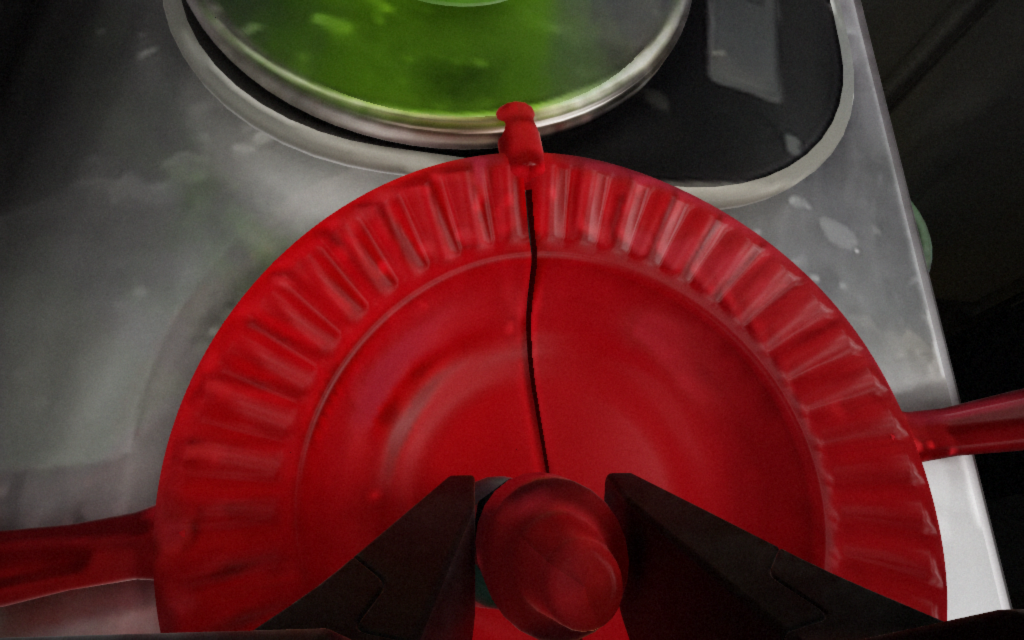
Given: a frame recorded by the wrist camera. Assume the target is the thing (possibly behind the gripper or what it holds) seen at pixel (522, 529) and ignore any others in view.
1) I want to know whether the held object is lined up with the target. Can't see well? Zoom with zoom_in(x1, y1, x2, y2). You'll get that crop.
zoom_in(410, 370, 680, 640)
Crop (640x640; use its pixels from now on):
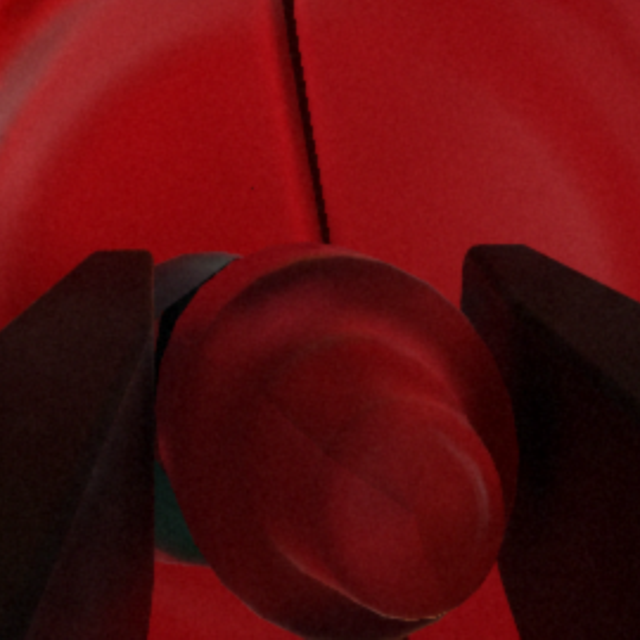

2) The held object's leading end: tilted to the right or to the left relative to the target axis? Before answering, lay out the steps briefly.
Leading end at (308, 408)
30 mm back along its center line: (376, 497)
If it were straight, that would be at (424, 360)
The difference has a component of 49.2 px to the left
At about 20.05 px/mm, that's 49.2 / 20.05 = 2.5 mm
Its tail end leans asin(2.5 / 30) = 5° that way, so its leading end points to the right
Answer: Right

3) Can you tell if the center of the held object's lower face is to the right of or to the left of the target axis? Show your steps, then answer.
Leading end at (308, 408), target at (266, 376)
Gap along the axis ≈ 5.2 mm
Pushed straight on, it lands at (294, 414)
Its miss has a component of 28.3 px to the right
Scale that way ≈ 14.06 px/mm
Offset = 28.3 / 14.06 = 2.0 mm
Answer: Right

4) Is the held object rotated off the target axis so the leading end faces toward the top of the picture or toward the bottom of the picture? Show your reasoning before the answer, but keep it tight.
Leading end at (308, 408)
30 mm back along its center line: (376, 497)
If it were straight, that would be at (424, 360)
The difference has a component of 136.2 px toward the bottom of the picture
At about 21.78 px/mm, that's 136.2 / 21.78 = 6.3 mm
Its tail end leans asin(6.3 / 30) = 12° that way, so its leading end points toward the top of the picture
Answer: Up

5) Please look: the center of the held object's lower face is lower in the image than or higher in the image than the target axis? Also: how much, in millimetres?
Lower, 2.5 mm

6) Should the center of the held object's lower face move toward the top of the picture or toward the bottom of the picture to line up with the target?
Up

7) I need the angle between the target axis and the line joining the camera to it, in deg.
11 degrees

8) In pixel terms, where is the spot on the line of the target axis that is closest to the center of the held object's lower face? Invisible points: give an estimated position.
(278, 369)
